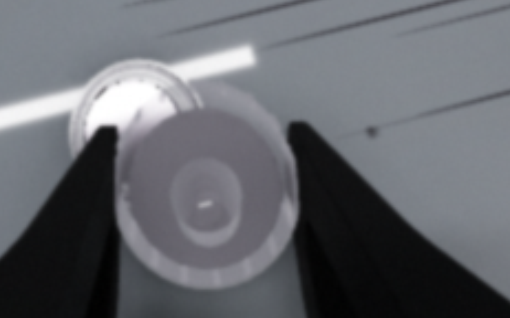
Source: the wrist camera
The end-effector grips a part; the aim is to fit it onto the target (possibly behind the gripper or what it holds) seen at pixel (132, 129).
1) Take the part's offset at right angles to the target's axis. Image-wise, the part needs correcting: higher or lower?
Higher
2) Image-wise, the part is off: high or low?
Low
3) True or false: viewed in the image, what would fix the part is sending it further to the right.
False
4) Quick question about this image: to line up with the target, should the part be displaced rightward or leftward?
It should be displaced leftward.
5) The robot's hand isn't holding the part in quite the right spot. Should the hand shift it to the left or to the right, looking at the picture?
It should shift it to the left.
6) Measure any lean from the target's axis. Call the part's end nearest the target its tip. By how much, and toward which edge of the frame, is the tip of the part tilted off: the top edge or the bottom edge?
18° toward the top edge
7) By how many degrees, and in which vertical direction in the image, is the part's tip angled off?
18° up
